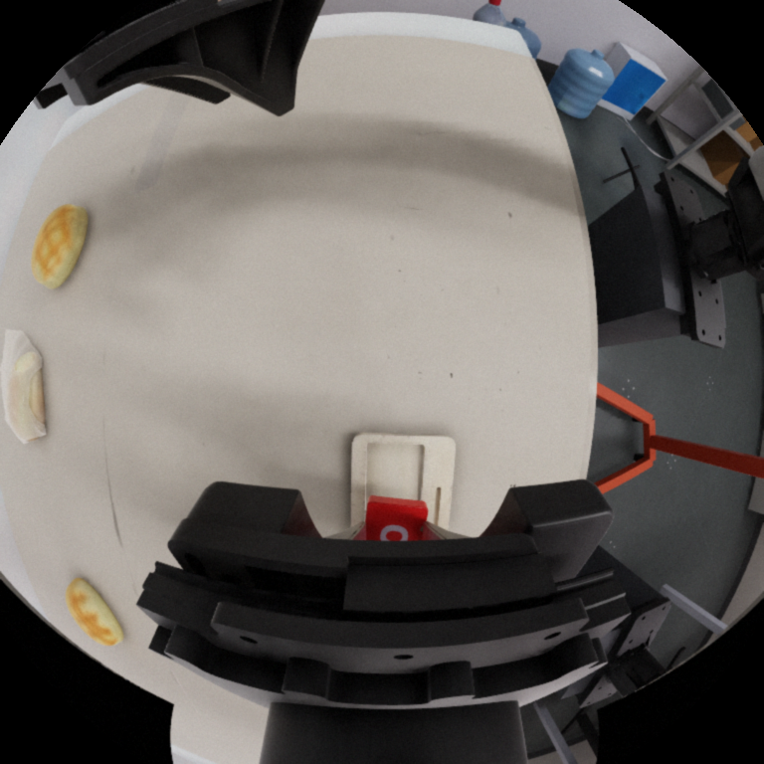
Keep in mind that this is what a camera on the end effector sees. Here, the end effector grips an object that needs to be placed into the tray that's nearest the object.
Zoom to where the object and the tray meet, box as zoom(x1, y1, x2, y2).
zoom(300, 390, 510, 600)
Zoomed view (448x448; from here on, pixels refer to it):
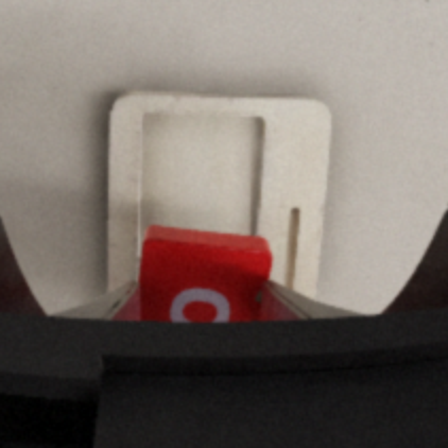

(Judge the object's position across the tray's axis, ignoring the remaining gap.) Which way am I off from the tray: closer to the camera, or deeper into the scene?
Deeper into the scene.

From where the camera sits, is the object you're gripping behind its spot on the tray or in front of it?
Behind

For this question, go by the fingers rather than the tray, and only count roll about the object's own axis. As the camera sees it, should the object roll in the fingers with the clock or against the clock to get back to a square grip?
against the clock

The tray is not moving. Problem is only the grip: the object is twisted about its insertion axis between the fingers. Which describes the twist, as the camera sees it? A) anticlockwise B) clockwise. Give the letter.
B

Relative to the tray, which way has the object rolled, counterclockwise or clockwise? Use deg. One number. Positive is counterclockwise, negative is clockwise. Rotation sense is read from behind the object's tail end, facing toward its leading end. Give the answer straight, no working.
-5.1

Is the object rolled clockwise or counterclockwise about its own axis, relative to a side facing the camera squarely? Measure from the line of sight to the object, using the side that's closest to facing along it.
clockwise

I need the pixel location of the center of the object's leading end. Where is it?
(200, 286)

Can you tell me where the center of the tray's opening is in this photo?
(198, 232)

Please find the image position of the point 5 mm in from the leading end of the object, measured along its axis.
(200, 294)

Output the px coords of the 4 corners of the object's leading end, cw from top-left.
(146, 223), (270, 236), (250, 342), (132, 330)

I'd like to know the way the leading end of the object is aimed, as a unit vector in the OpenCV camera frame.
[0.03, -0.01, 1.00]

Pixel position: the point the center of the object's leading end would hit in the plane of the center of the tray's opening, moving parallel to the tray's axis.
(198, 254)
